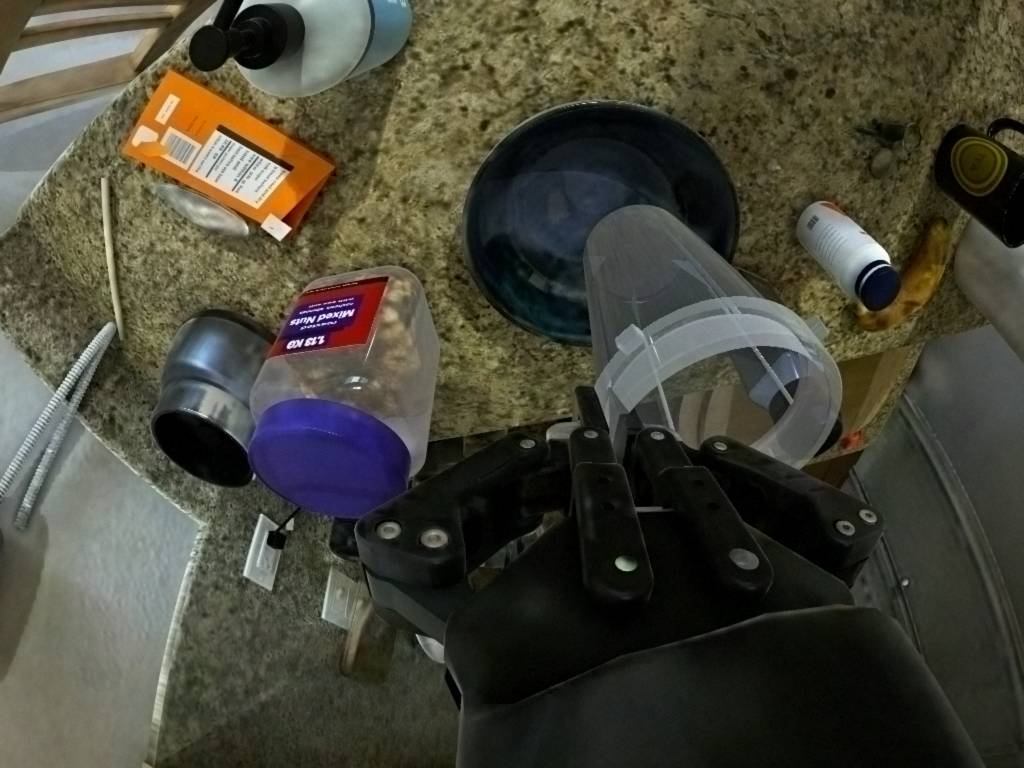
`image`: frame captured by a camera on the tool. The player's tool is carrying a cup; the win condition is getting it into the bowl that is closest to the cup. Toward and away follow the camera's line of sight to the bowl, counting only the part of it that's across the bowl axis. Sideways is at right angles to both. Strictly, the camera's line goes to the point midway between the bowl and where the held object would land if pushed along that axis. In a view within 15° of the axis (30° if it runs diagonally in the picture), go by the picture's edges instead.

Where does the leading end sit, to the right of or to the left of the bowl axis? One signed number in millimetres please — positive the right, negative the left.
+13.5
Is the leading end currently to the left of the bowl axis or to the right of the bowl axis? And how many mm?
right, 13.5 mm
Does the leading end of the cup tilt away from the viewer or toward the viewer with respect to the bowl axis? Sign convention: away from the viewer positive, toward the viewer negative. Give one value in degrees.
+5
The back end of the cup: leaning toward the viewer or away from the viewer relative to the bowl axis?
toward
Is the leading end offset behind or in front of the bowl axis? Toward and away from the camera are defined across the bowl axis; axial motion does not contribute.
behind
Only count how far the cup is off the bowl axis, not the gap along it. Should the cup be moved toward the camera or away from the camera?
toward the camera
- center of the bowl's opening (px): (608, 241)
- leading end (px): (637, 255)
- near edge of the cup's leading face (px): (616, 208)
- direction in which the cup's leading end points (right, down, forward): [0.00, -0.66, 0.75]
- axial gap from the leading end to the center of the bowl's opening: 3.8 mm
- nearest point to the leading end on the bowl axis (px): (609, 244)
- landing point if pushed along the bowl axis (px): (635, 252)
